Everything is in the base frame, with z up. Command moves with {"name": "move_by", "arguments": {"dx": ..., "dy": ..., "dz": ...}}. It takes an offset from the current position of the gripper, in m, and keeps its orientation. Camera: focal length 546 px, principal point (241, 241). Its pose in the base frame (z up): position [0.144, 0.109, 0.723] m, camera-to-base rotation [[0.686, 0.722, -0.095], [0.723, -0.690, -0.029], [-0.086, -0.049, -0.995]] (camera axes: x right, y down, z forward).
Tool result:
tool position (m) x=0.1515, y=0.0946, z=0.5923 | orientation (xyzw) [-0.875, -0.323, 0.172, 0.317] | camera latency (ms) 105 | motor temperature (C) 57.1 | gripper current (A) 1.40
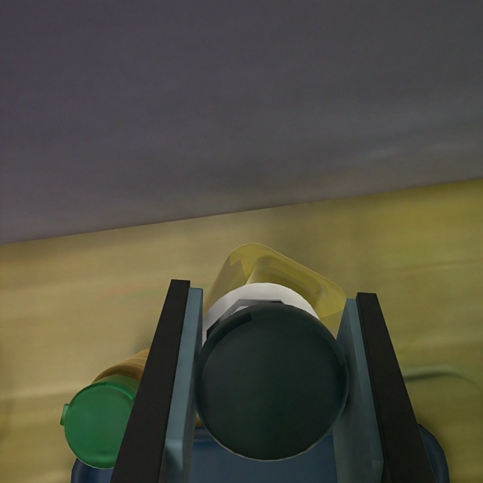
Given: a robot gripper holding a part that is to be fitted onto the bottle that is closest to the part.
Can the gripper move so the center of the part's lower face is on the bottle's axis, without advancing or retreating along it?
{"name": "move_by", "arguments": {"dx": -0.0042, "dy": -0.0001, "dz": 0.0000}}
